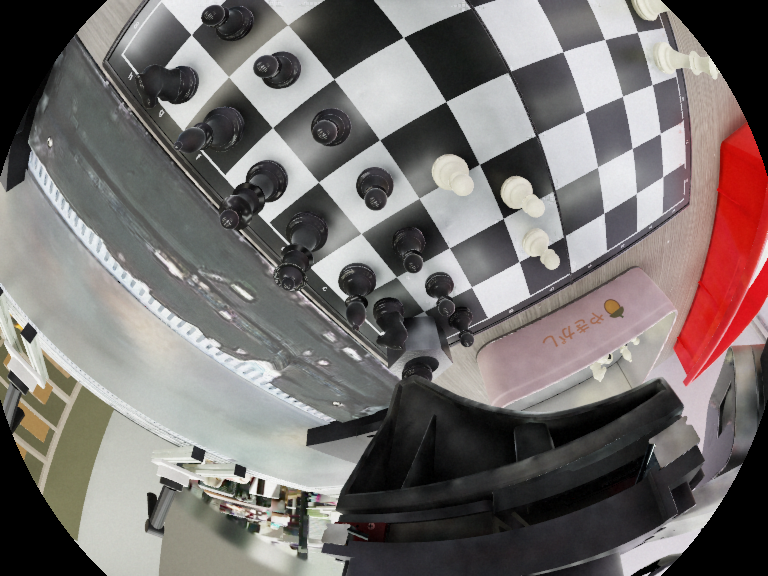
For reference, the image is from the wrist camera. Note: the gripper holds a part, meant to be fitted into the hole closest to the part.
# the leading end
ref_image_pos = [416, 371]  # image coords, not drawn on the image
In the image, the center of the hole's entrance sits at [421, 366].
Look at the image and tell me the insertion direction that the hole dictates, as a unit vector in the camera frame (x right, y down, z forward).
[-0.05, -0.63, 0.77]
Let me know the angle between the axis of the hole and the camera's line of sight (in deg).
57
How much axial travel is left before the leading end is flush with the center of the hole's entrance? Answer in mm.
3.5 mm
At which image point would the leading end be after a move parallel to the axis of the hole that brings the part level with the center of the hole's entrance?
[415, 367]
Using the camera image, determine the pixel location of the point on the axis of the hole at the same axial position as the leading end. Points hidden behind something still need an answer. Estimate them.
[422, 371]
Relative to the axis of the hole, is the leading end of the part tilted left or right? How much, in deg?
2° right
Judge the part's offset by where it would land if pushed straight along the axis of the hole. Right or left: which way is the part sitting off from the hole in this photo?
left
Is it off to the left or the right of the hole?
left
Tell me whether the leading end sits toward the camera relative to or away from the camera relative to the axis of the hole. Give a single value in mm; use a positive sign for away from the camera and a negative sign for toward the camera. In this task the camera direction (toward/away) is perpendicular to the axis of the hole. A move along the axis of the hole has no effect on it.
-0.7
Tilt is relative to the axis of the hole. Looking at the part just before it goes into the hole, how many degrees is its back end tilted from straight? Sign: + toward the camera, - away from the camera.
+11°
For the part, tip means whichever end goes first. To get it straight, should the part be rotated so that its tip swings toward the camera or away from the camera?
Toward the camera
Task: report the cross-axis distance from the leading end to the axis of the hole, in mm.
3.4
